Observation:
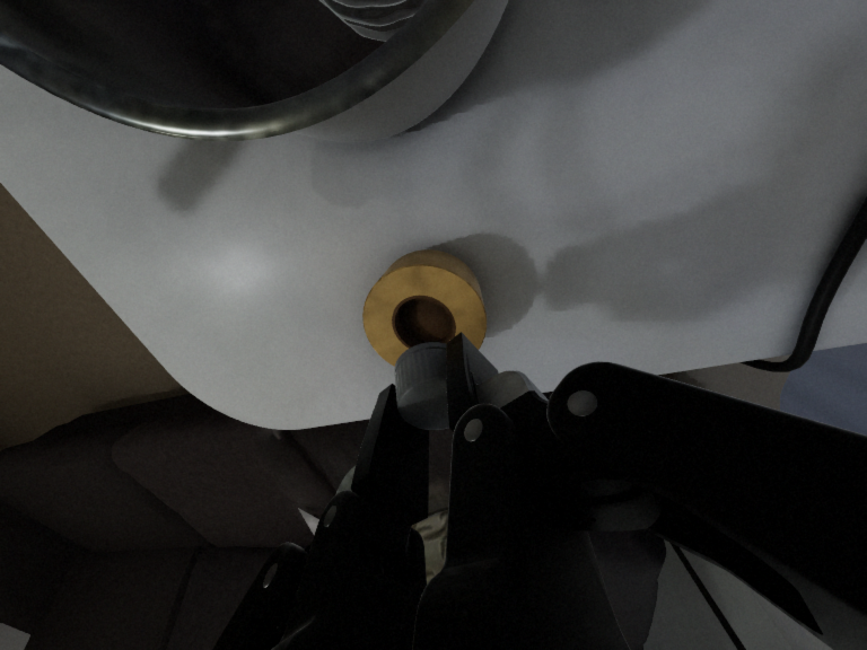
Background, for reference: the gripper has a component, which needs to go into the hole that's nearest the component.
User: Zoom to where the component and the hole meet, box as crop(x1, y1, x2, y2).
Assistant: crop(310, 260, 500, 450)
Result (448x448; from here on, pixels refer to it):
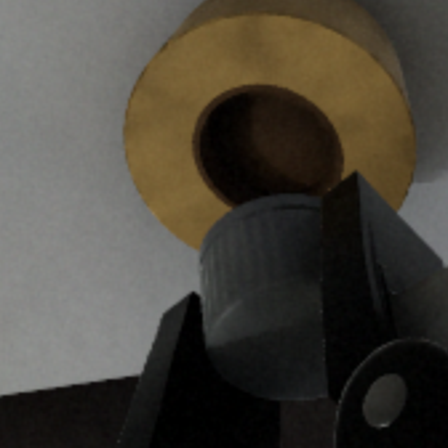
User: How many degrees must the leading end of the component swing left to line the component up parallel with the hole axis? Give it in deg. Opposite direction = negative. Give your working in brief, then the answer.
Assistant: Leading end at x=286, y=259
10 mm back along its center line: x=296, y=309
If it were straight, that would be at x=280, y=301
The difference has a component of 17.5 px right
At about 6.78 px/mm, that's 17.5 / 6.78 = 2.6 mm
Its rear end leans asin(2.6 / 10) = 15° that way, so its leading end points left
So: -15
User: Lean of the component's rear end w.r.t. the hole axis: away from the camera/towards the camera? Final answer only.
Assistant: Away
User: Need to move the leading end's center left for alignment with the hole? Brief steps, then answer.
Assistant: Leading end at x=286, y=259, hole at x=267, y=156
Gap along the axis ≈ 35.2 mm
Pushed straight in, it lands at x=300, y=158
Its miss has a component of 32.1 px right
Scale that way ≈ 4.74 px/mm
Offset = 32.1 / 4.74 = 6.8 mm
So: Yes
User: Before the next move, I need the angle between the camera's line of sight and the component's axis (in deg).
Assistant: 49 degrees
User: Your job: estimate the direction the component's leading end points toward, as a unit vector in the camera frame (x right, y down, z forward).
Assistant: [-0.16, -0.61, 0.78]
